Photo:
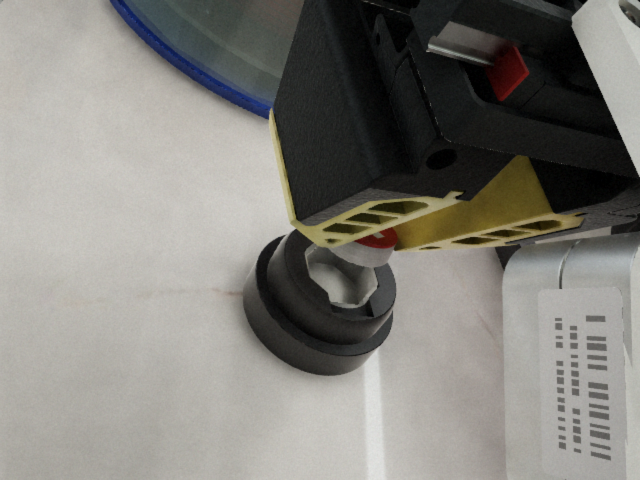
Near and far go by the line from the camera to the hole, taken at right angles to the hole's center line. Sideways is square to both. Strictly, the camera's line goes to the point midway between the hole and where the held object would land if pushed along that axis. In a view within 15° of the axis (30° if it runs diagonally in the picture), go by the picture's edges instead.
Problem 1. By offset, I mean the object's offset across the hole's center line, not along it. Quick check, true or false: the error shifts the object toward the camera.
True
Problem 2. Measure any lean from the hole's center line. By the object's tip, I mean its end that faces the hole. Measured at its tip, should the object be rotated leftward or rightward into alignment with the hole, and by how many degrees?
Leftward, 11°
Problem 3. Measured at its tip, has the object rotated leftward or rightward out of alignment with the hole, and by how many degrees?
Rightward, 11°
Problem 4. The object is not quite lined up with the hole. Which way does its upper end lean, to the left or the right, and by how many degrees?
To the left, 11°
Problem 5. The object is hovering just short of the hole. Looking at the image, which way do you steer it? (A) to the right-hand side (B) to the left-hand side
A
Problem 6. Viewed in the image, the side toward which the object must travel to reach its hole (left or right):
Right
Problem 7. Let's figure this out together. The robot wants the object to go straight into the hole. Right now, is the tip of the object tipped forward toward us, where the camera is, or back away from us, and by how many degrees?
Forward toward us, 12 degrees.
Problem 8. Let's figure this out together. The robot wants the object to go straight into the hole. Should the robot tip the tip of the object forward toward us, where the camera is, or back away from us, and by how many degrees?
Back away from us, 12 degrees.
